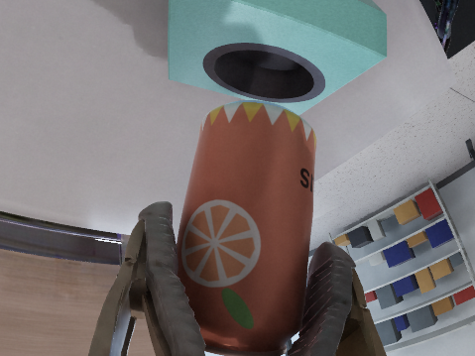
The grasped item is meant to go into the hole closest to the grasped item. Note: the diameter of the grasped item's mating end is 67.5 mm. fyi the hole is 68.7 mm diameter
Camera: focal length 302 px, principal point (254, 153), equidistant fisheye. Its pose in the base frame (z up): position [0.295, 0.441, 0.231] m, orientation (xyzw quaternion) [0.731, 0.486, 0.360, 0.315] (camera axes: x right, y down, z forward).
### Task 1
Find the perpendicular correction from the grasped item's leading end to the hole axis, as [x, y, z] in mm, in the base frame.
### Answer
[12.5, -6.4, -7.2]
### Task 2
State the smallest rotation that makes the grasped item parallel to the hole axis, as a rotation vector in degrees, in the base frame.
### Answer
[7, 10, 3]
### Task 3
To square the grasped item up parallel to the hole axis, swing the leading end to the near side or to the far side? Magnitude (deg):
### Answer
Near side, 12 degrees
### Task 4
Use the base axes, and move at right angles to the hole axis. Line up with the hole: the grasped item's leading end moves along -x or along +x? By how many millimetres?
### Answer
+x, 13 mm
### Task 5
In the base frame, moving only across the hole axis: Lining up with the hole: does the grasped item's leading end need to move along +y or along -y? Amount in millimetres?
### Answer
-y, 6 mm
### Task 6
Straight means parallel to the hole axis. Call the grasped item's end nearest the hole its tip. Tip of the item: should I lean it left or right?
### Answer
Right.
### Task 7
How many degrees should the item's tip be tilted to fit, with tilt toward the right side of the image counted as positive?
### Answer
3°
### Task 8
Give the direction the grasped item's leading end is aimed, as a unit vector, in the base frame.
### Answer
[-0.07, 0.37, -0.93]
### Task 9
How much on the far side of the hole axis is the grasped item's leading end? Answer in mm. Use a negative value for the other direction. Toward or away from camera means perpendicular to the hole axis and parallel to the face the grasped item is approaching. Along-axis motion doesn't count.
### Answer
-15
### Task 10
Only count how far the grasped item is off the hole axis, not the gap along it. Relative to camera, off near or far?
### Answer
Near
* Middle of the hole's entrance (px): (263, 77)
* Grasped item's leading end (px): (259, 126)
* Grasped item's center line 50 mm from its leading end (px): (247, 209)
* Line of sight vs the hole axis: 64 degrees
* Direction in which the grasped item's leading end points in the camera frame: [0.13, -0.90, 0.41]
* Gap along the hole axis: 39 mm
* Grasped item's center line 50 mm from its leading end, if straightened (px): (242, 210)
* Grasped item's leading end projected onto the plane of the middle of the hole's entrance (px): (270, 68)
